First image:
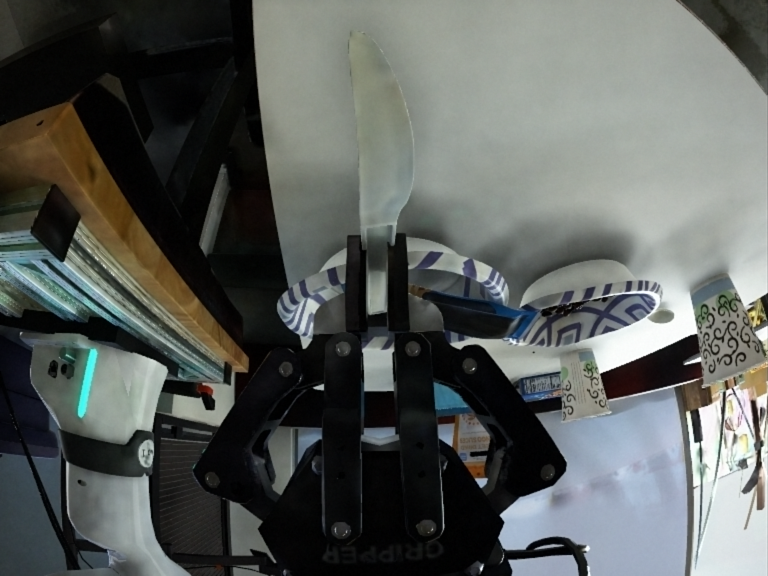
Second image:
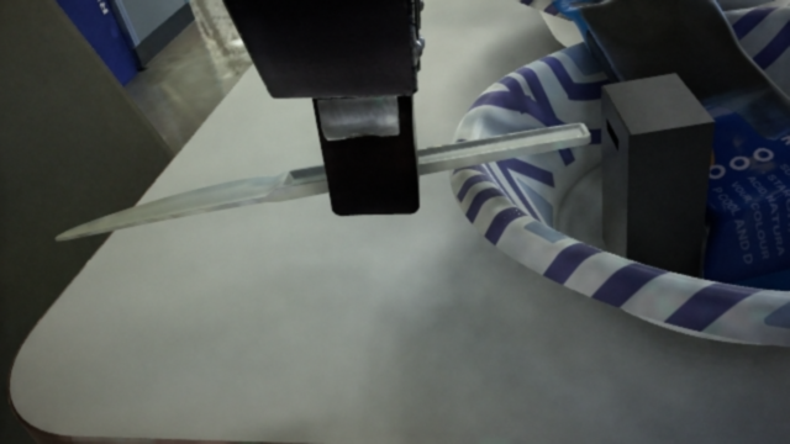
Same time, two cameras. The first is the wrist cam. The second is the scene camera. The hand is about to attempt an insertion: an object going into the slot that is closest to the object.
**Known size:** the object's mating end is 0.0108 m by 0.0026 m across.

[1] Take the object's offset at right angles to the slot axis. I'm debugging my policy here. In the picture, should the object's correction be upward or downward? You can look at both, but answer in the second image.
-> Downward
